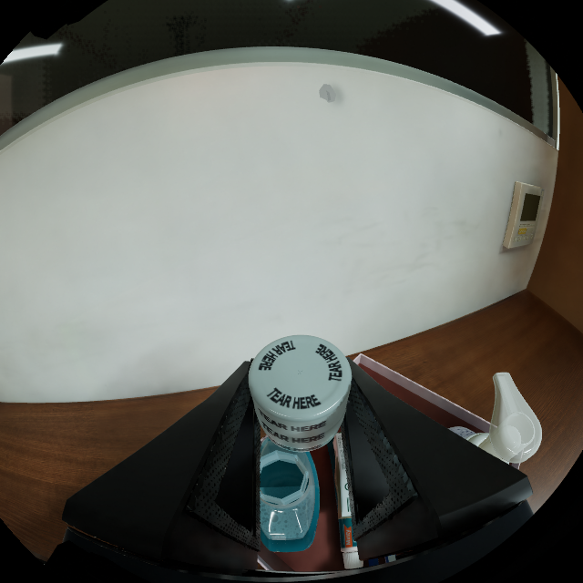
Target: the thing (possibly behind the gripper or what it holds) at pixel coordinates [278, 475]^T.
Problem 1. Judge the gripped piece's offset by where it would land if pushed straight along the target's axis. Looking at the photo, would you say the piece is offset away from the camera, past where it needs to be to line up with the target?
Yes
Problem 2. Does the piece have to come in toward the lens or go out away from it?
in
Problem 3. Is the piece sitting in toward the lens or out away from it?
out
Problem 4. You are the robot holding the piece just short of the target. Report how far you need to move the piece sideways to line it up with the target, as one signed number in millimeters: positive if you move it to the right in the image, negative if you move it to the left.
-14.0 mm
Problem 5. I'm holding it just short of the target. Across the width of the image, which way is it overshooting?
To the right.
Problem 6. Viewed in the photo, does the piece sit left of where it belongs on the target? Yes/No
No
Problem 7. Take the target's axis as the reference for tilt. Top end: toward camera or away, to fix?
away
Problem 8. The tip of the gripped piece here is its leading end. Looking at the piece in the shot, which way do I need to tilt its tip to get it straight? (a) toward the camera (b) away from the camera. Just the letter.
a
